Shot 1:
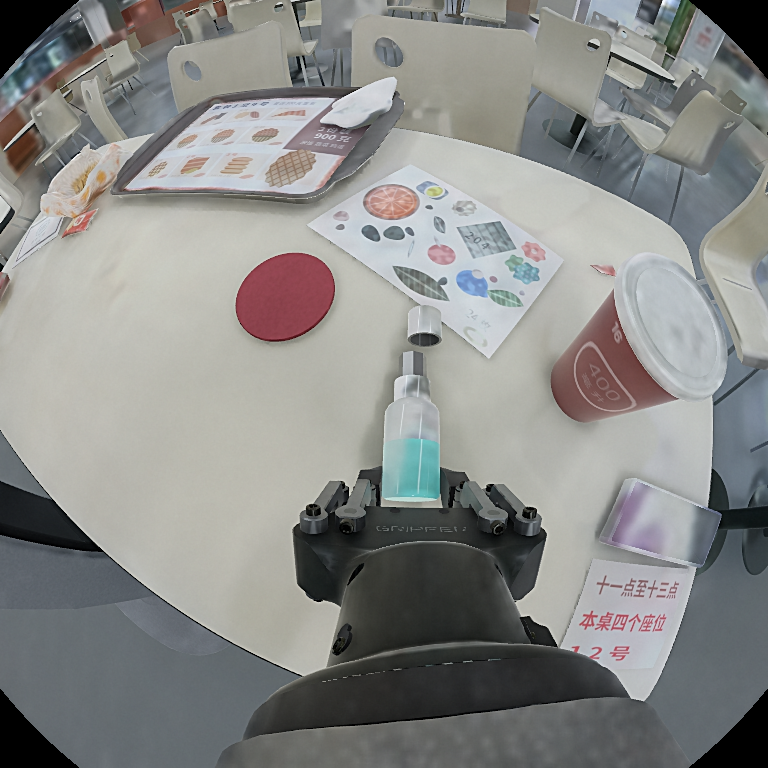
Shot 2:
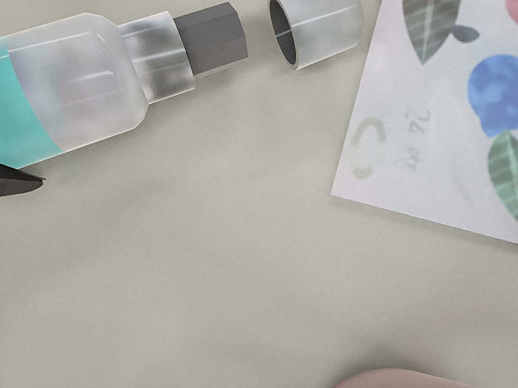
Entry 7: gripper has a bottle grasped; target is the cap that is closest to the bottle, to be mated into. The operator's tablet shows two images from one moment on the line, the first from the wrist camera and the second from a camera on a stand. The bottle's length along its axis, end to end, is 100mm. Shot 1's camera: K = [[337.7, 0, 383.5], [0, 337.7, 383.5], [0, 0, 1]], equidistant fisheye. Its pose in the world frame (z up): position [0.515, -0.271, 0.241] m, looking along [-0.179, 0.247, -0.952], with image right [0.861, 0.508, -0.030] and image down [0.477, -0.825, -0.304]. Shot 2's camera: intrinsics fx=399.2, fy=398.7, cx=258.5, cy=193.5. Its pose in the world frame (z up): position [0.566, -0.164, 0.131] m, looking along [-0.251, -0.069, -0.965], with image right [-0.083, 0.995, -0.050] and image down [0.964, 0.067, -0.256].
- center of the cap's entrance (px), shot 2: (282, 32)
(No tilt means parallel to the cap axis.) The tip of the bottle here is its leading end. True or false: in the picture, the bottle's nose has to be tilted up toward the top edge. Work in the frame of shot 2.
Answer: True
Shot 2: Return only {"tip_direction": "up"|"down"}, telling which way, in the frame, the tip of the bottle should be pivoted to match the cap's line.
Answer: {"tip_direction": "up"}
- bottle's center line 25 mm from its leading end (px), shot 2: (165, 56)
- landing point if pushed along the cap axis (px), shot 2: (272, 19)
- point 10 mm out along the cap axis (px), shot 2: (254, 44)
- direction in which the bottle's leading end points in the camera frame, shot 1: [0.04, -0.91, 0.41]
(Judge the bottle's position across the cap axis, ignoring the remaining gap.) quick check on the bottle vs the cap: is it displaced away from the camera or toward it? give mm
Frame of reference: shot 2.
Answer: away from the camera, 8 mm
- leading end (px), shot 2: (236, 33)
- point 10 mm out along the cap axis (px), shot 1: (424, 352)
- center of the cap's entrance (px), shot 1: (424, 339)
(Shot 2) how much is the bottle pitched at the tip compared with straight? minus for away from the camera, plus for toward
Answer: -6°
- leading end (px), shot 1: (412, 357)
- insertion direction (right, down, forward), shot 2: [0.92, -0.39, 0.06]
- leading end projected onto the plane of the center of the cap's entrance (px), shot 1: (412, 341)
